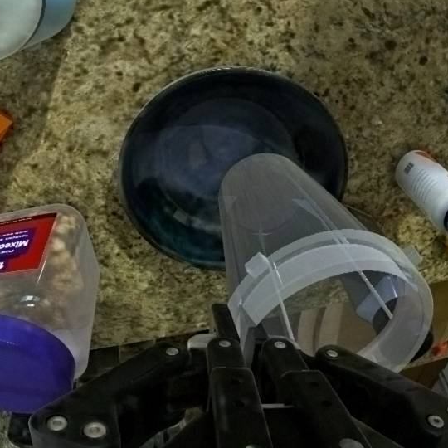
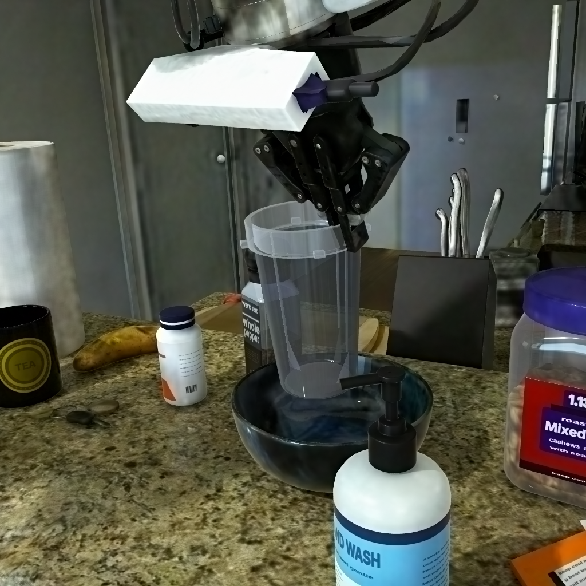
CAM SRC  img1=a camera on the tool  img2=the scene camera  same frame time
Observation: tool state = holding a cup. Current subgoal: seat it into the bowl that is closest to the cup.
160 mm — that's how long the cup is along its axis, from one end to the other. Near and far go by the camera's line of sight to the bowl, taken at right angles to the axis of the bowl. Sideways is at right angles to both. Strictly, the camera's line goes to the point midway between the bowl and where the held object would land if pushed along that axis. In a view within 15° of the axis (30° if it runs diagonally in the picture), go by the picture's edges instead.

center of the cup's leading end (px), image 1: [263, 195]
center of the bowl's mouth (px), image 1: [239, 183]
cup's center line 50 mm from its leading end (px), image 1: [280, 227]
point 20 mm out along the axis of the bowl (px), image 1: [244, 196]
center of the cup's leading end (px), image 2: [318, 380]
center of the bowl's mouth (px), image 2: [330, 392]
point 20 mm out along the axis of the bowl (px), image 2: [329, 372]
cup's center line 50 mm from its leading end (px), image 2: [314, 332]
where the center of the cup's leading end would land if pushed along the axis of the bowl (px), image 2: [318, 383]
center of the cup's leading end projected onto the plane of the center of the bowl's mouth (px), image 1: [262, 193]

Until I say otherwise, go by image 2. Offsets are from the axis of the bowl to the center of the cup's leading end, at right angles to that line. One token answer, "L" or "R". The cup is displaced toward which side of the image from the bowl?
L

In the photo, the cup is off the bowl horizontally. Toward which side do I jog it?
The right side

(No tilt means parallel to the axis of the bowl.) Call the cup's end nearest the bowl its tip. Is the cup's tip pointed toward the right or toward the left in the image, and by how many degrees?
Toward the right, 2.3°

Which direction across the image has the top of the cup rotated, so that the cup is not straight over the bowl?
Left

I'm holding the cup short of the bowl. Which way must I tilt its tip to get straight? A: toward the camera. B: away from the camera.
A

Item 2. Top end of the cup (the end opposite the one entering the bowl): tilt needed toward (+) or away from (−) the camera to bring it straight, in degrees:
-4.4°

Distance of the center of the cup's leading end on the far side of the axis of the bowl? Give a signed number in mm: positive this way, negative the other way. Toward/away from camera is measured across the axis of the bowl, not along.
18.2

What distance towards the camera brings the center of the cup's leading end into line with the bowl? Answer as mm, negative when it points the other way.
18.2

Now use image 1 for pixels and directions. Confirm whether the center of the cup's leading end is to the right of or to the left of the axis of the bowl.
right

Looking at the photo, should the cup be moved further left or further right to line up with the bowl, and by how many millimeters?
Further left, 13.5 mm

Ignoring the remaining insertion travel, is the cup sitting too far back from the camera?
Yes.
